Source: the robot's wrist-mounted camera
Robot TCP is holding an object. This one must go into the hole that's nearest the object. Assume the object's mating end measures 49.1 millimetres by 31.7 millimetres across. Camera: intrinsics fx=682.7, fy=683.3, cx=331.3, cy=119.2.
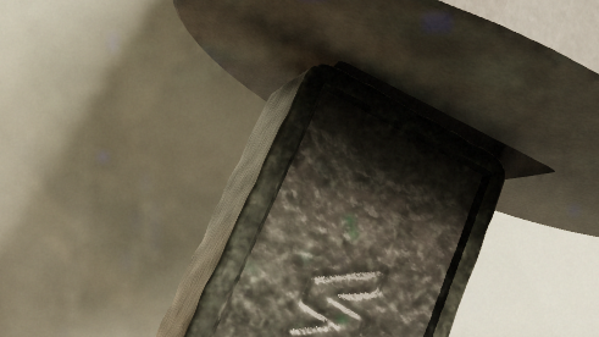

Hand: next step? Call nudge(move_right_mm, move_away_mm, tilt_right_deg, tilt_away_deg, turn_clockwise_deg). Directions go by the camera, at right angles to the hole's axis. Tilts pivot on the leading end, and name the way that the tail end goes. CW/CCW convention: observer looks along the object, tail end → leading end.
nudge(8.2, 0.3, -1, 2, -7)
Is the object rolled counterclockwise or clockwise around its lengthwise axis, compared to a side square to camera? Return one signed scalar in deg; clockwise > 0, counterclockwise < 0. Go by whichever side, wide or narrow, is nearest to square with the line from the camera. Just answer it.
+19
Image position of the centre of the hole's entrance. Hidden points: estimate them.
(424, 128)
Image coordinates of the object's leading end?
(387, 120)
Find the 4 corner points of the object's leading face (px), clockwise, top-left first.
(280, 85), (322, 56), (508, 159), (437, 169)
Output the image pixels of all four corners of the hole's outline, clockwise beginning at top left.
(339, 59), (559, 172), (489, 181), (310, 91)
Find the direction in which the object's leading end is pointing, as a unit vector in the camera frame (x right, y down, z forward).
[0.39, -0.88, 0.27]
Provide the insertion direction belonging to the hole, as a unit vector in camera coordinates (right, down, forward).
[0.41, -0.88, 0.22]
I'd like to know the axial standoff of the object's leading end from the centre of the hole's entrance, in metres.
0.0018 m
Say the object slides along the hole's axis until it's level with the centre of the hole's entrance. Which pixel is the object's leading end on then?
(390, 113)
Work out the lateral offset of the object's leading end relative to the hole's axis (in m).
0.0082 m
